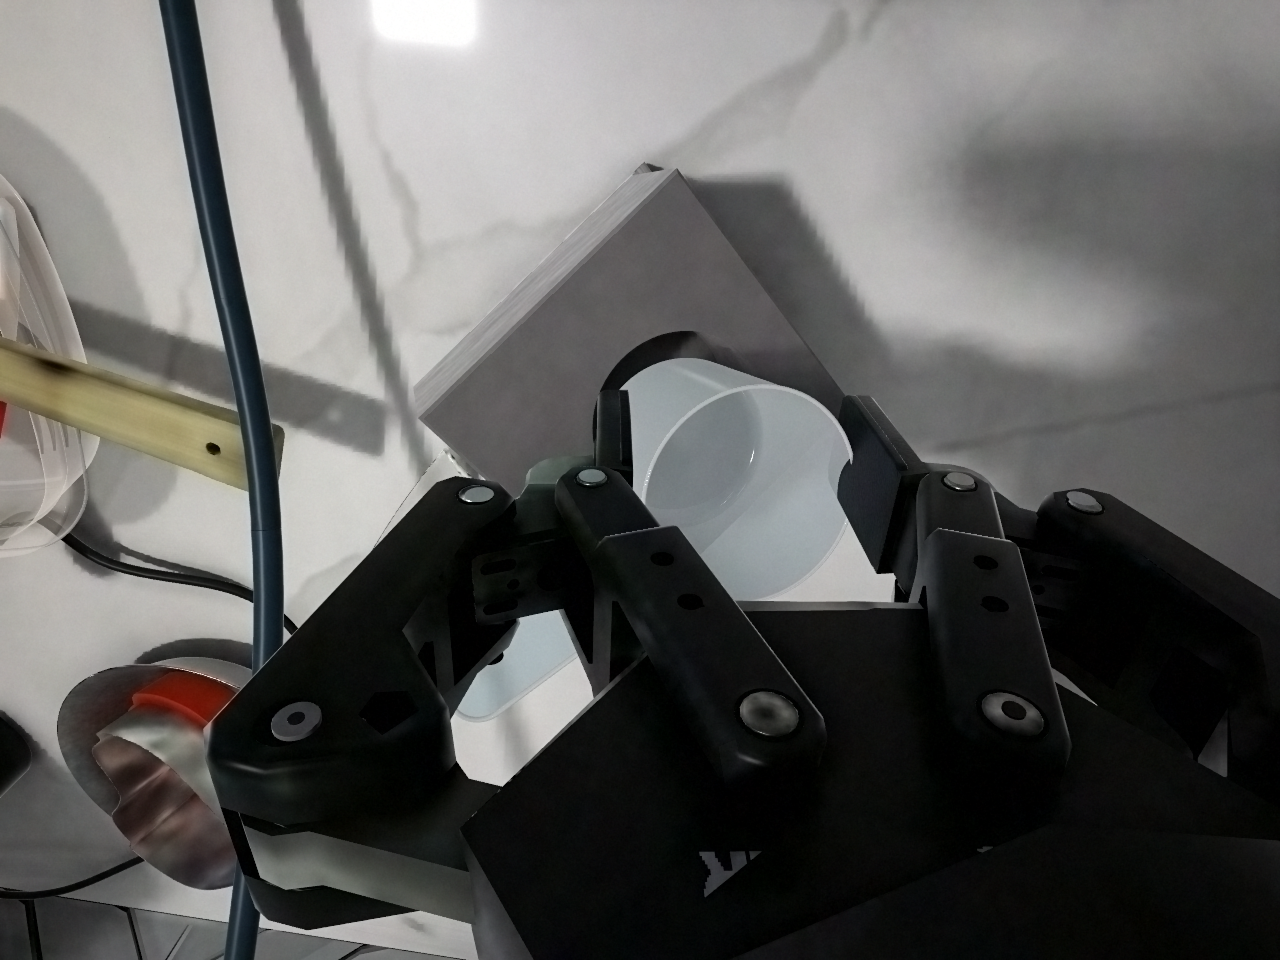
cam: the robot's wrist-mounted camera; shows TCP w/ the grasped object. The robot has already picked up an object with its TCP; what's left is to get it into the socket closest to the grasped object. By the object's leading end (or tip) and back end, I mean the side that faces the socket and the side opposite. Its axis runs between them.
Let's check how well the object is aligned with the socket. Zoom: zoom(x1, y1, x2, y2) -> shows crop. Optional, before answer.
zoom(490, 270, 820, 600)
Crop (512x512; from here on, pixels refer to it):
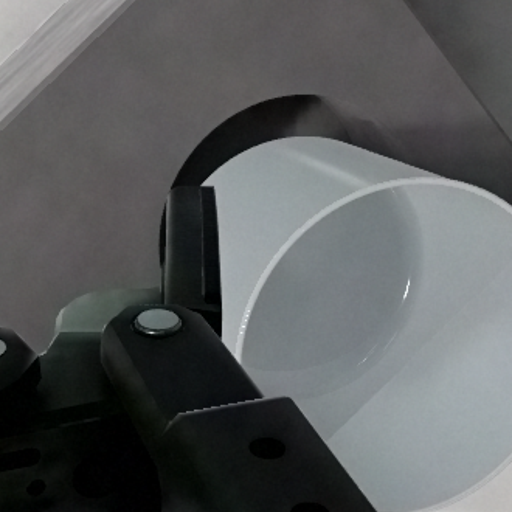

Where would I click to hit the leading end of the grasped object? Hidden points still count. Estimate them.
(292, 269)

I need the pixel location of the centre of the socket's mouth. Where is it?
(297, 237)

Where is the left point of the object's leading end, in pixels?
(163, 279)

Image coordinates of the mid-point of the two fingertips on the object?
(371, 243)

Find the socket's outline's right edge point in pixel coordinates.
(426, 227)

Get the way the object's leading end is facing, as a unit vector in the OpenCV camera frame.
[-0.27, -0.29, 0.92]

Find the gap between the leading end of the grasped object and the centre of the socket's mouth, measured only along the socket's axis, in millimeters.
1.4

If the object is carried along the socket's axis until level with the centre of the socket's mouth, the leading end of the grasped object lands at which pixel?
(289, 266)

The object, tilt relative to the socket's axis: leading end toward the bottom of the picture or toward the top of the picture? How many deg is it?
1 degree down

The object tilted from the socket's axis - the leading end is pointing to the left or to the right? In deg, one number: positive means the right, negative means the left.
1

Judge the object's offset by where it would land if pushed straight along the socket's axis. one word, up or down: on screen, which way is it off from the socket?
down

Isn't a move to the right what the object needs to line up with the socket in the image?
Yes
